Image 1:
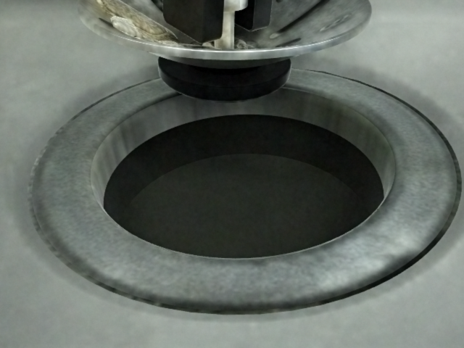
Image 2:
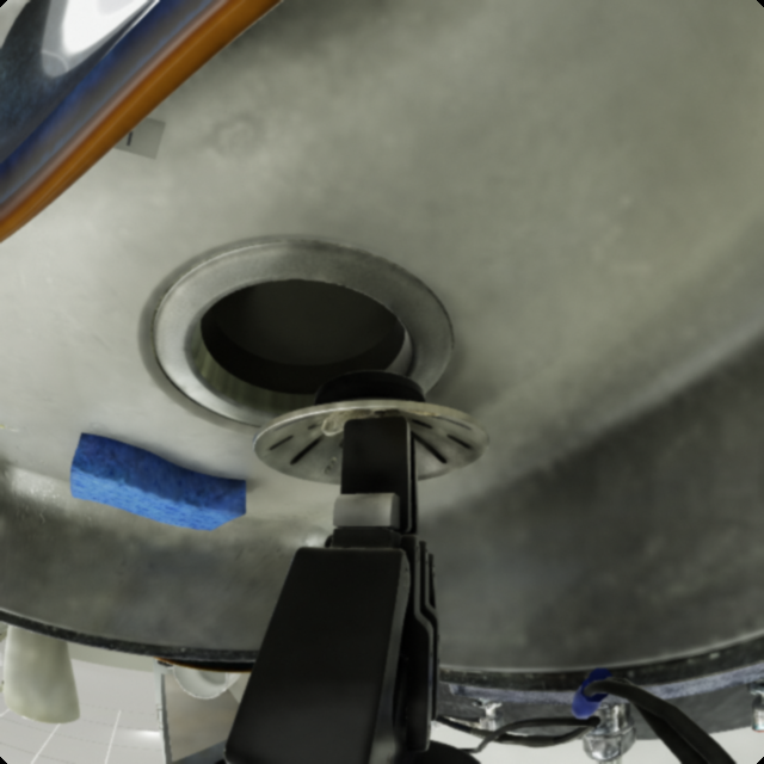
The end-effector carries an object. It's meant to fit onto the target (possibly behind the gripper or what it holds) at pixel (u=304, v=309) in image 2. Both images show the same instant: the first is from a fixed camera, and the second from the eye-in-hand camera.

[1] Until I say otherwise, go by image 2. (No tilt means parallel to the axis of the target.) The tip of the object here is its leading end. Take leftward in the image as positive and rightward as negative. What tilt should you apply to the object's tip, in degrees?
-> 2°
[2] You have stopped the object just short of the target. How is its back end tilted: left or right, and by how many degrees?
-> Left, 2°
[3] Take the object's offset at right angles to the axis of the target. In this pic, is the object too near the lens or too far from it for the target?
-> Too far
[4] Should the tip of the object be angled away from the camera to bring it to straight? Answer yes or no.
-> yes
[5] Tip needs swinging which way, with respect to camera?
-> Away from the camera.
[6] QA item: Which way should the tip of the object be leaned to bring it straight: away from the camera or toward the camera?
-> The tip should be leaned 3° away from the camera.
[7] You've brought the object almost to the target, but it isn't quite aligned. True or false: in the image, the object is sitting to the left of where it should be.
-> False
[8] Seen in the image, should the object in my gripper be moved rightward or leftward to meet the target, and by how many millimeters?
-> Leftward, 26.3 mm
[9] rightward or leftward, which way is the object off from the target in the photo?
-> rightward
